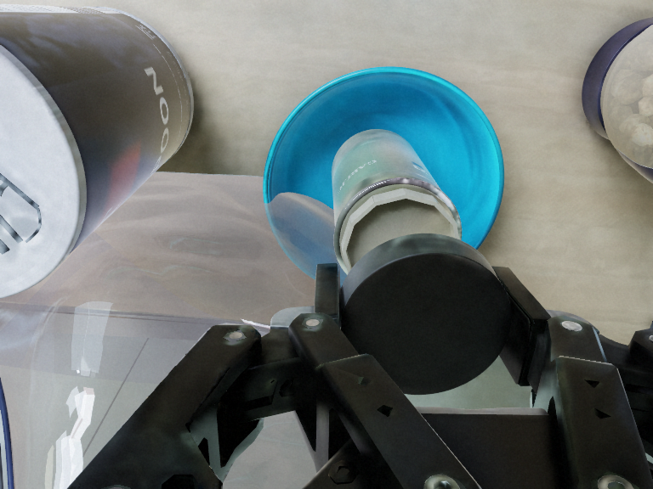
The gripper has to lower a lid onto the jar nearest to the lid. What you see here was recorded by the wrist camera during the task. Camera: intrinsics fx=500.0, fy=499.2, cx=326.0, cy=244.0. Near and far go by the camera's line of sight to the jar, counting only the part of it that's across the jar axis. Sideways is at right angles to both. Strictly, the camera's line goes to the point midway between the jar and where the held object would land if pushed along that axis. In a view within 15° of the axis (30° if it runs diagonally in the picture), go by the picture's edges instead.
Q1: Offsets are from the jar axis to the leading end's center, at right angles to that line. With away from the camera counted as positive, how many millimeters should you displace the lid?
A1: -2.5 mm
